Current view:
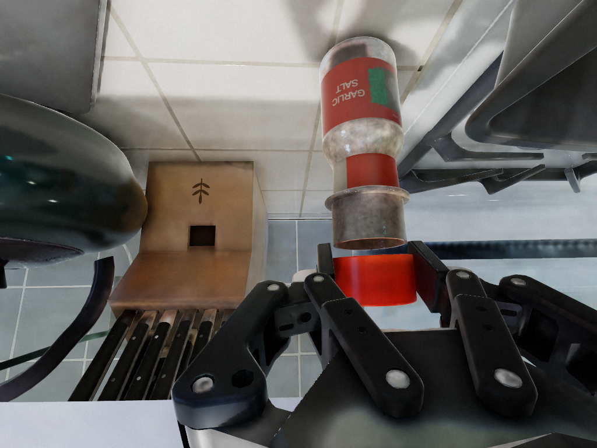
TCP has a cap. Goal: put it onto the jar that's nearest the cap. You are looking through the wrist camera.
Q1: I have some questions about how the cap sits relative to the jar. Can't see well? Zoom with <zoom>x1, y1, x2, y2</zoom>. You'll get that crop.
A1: <zoom>310, 190, 440, 320</zoom>
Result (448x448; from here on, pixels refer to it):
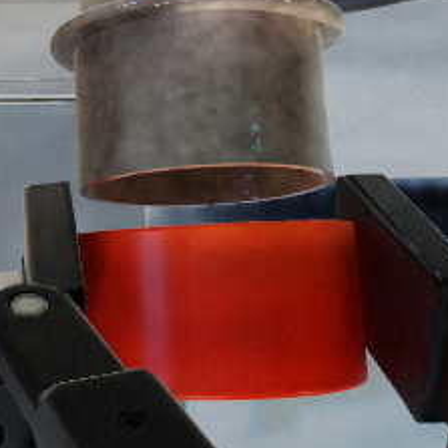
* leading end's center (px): (207, 228)
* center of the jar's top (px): (204, 187)
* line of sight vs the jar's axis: 81°
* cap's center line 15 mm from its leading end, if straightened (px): (214, 327)
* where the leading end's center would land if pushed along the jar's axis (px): (204, 193)

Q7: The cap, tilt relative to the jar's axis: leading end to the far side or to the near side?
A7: near side

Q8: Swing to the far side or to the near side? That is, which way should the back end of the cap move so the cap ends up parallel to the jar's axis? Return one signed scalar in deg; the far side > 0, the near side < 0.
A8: -5

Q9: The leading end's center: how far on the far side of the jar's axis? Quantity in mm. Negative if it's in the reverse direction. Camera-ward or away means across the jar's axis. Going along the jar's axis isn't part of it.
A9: 5.9

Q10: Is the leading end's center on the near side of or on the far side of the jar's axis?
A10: far side

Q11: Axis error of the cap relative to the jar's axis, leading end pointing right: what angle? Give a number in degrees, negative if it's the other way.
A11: 0
